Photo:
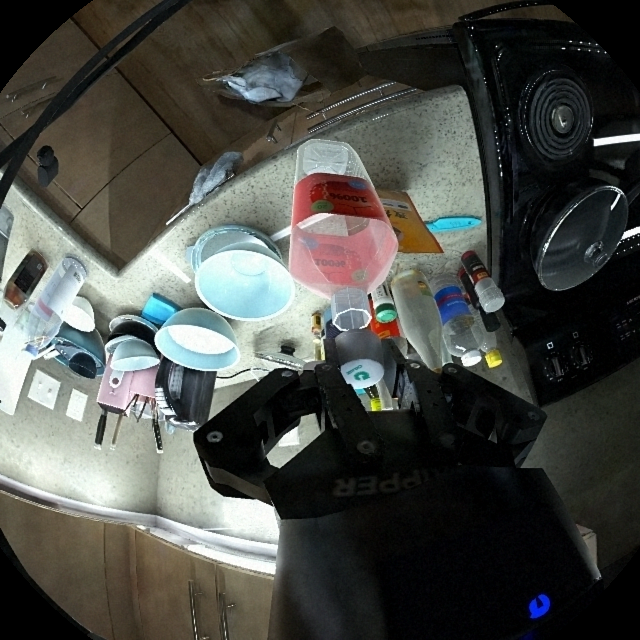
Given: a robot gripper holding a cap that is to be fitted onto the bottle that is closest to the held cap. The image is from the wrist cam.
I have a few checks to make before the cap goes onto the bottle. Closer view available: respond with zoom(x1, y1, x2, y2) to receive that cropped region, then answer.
zoom(290, 300, 400, 410)
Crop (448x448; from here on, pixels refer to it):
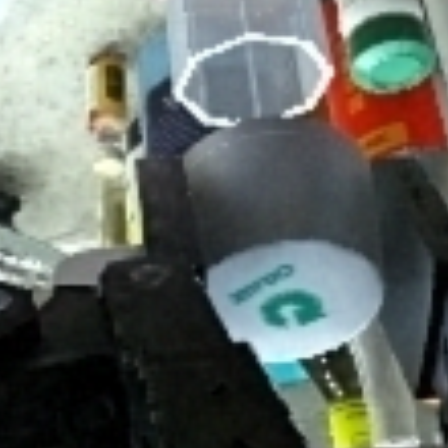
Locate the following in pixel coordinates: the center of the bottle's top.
x=253, y=83
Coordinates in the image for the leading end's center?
x=269, y=189
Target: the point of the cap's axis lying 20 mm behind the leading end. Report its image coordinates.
x=284, y=288
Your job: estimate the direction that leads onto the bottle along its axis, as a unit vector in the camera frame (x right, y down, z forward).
[-0.05, -0.80, 0.59]
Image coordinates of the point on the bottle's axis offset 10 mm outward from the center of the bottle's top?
x=260, y=132
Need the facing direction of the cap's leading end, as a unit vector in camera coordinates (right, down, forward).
[-0.01, -0.65, 0.76]
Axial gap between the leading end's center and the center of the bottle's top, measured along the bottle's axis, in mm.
20.8 mm
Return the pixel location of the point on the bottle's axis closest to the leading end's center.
x=268, y=189
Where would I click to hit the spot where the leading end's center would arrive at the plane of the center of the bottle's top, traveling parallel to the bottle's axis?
x=254, y=83
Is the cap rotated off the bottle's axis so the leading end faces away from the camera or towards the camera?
Away
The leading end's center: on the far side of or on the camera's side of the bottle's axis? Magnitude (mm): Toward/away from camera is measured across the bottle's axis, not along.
Far side, 0.3 mm
